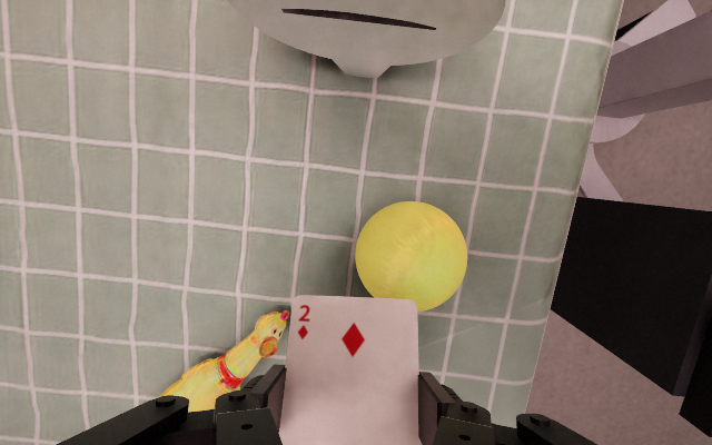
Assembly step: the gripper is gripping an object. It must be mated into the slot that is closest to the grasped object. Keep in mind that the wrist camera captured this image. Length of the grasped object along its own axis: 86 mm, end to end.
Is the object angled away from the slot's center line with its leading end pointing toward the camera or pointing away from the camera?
Away
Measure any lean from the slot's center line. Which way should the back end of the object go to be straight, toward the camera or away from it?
Away from the camera, by 29°.
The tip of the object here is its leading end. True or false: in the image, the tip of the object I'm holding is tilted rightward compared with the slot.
False
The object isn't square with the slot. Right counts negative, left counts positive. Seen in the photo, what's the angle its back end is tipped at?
-3°
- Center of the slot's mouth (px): (359, 17)
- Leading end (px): (355, 297)
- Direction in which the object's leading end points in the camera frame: [0.04, -0.94, 0.34]
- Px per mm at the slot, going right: 2.6
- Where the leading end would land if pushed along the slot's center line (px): (387, 23)
